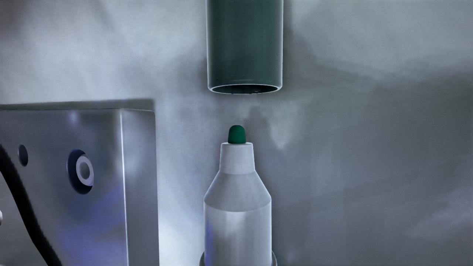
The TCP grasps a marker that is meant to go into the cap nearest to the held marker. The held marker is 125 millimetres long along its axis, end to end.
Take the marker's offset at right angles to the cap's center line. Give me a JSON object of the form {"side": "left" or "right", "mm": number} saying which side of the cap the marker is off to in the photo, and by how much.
{"side": "left", "mm": 1.9}
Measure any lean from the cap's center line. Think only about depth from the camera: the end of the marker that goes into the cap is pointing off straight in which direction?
Away from the camera
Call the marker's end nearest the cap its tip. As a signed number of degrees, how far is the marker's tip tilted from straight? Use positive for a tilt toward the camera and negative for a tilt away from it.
-4.2°
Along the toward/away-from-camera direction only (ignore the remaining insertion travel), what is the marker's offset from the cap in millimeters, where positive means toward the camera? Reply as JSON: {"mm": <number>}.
{"mm": 3.0}
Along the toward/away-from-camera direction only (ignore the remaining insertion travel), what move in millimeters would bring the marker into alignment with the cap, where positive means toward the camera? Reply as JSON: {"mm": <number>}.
{"mm": -3.0}
